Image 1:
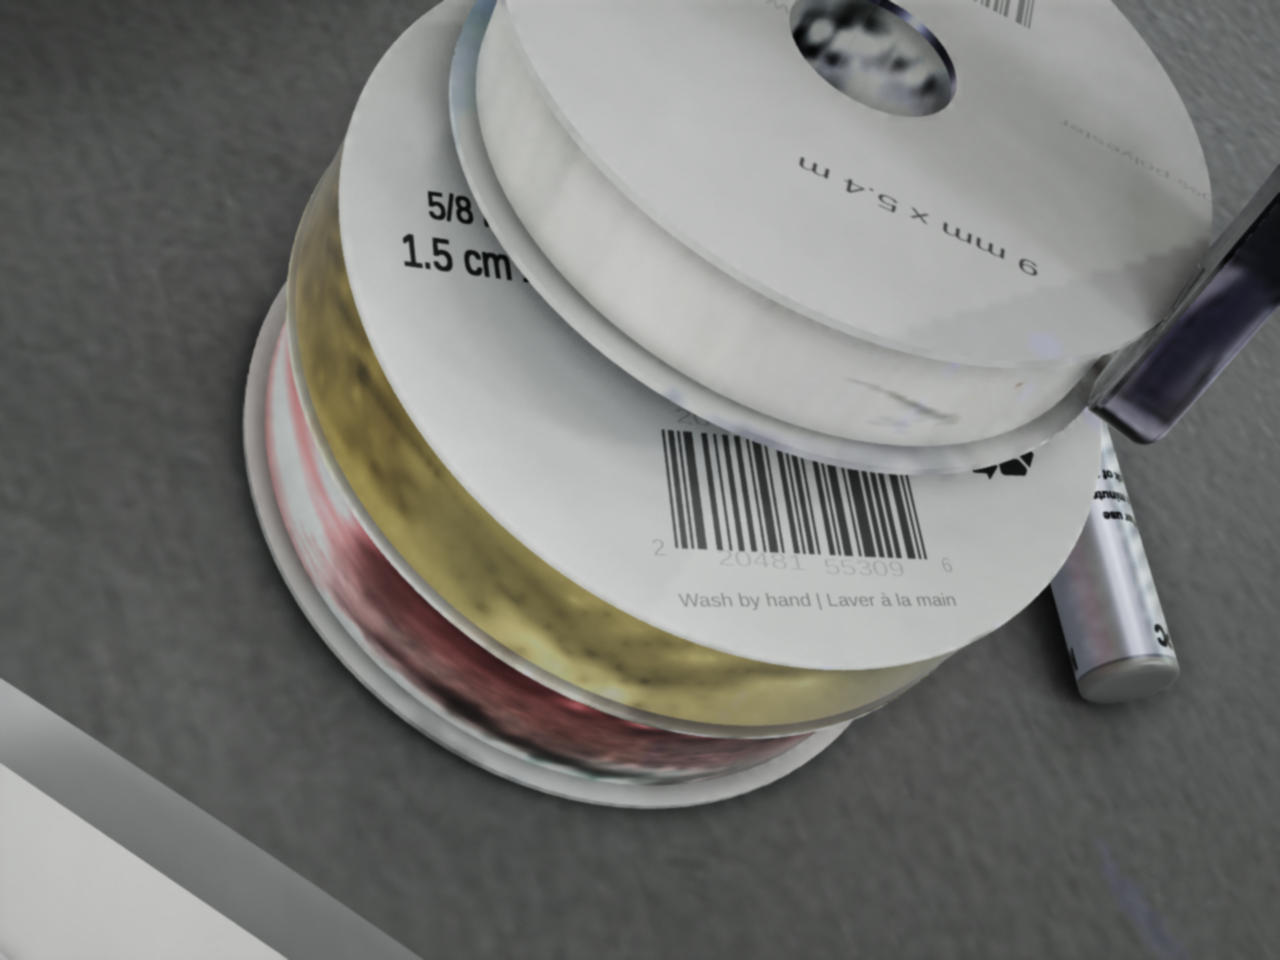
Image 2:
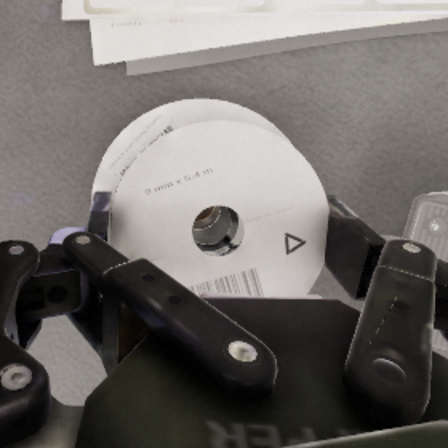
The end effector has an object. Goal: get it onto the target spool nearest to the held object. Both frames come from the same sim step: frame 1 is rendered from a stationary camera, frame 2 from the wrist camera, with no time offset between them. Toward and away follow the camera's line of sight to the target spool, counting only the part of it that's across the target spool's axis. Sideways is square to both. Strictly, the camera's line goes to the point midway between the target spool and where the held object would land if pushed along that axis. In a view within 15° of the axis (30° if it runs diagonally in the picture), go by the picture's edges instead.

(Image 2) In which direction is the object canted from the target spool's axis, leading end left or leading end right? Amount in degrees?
left, 5 deg
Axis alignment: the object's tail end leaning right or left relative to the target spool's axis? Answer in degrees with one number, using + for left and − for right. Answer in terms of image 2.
-5
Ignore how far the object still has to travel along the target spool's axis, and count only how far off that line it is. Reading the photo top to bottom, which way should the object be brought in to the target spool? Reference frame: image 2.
Toward the top
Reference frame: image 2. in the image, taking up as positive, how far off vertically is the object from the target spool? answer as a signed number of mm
-4.0 mm
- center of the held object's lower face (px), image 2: (207, 221)
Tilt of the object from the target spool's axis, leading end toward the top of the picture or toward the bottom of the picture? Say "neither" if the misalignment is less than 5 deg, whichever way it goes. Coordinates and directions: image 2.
neither
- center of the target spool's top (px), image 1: (753, 276)
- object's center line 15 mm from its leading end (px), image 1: (858, 79)
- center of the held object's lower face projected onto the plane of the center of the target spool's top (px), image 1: (749, 242)
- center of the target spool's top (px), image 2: (197, 208)
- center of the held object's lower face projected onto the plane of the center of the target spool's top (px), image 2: (204, 216)
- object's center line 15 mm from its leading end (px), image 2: (215, 229)
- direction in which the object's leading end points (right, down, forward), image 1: [-0.35, 0.57, 0.75]
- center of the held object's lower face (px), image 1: (799, 177)
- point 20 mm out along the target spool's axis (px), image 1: (837, 169)
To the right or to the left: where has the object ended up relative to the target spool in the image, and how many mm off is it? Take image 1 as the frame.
To the left, 2.8 mm
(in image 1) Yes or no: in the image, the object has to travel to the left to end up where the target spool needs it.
No
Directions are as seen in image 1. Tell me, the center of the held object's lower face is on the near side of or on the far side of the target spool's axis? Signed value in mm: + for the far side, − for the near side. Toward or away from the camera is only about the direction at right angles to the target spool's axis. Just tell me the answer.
+4.2
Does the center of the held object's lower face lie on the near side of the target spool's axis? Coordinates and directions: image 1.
no
